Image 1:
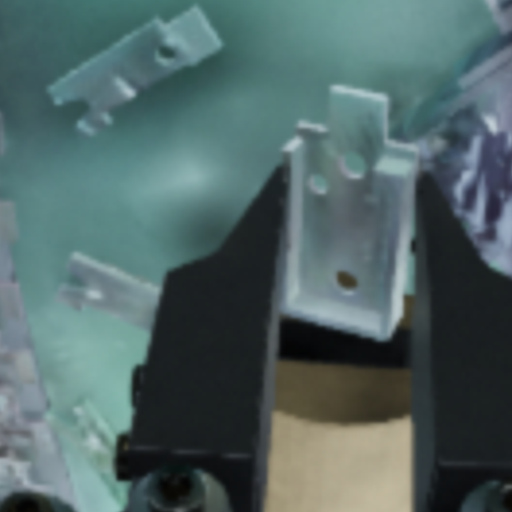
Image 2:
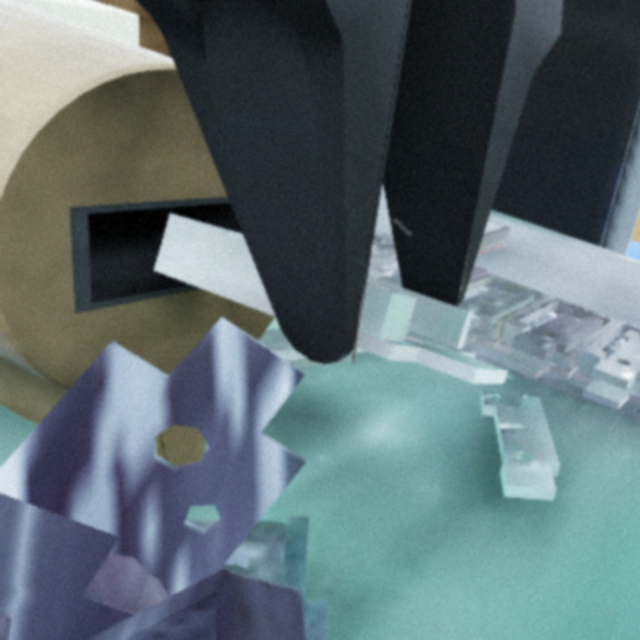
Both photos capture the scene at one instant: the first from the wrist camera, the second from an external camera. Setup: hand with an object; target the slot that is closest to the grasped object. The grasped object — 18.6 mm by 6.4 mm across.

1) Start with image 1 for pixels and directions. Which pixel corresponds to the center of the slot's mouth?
(340, 343)

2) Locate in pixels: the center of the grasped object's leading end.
(339, 316)

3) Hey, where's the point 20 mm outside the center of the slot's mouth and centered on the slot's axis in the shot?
(349, 238)

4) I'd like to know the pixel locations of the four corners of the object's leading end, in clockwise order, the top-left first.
(293, 292), (401, 320), (388, 342), (278, 313)

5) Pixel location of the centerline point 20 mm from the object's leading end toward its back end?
(346, 208)

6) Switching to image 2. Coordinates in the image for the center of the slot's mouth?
(182, 247)

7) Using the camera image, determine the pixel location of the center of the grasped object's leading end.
(223, 255)

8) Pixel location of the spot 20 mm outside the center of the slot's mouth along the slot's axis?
(313, 303)

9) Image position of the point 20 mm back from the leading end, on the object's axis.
(361, 306)

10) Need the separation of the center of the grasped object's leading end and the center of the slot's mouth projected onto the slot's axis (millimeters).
6.0

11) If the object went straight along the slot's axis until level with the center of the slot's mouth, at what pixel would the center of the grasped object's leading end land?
(185, 239)

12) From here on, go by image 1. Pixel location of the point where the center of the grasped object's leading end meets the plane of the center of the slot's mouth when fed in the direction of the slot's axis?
(337, 346)

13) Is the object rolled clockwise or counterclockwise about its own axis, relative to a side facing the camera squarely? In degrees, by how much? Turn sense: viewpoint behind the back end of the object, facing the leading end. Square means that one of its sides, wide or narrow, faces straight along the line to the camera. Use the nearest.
19° clockwise

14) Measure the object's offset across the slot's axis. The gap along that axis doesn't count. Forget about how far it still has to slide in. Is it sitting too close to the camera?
Yes

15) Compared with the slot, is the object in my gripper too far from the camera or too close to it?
It's too close to the camera.

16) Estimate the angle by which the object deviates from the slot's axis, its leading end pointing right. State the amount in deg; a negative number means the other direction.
1

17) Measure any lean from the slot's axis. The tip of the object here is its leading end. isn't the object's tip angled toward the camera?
no

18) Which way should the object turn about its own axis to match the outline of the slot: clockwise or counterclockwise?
counterclockwise

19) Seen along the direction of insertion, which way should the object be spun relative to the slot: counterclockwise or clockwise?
It should be spun counterclockwise.

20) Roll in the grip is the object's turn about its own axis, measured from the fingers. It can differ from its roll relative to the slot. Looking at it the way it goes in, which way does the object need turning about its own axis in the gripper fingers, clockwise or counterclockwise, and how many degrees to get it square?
20° counterclockwise

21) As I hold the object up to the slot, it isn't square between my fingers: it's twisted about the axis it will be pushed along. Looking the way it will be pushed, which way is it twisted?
Clockwise

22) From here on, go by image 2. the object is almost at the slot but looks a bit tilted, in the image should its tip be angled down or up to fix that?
its tip should be angled up.

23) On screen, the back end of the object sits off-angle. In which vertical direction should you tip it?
Down

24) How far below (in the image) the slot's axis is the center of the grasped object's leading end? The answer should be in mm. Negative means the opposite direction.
-1.0
